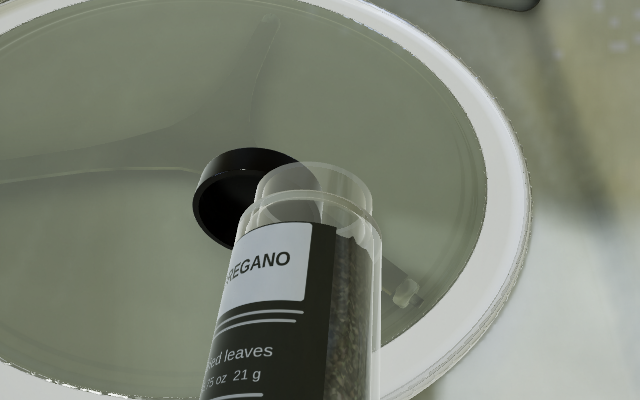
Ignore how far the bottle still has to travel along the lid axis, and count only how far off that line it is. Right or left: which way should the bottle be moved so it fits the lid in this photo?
left

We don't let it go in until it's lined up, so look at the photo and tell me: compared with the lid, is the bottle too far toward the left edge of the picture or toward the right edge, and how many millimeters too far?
Toward the right edge, 17.7 mm

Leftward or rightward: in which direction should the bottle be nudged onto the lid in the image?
Leftward

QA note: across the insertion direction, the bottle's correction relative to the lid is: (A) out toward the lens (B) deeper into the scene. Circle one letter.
B

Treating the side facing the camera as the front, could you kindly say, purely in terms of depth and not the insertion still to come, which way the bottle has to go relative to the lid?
Toward the back

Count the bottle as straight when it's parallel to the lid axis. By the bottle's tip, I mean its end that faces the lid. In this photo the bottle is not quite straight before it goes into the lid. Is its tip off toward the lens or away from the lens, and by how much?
Toward the lens, 5°

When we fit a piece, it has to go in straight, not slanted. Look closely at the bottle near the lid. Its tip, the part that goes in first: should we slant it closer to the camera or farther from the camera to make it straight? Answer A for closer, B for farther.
B

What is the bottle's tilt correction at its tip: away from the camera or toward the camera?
The tip needs 5° away from the camera.

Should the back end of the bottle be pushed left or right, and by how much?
Left, 2°

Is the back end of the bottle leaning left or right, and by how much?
Right, 2°
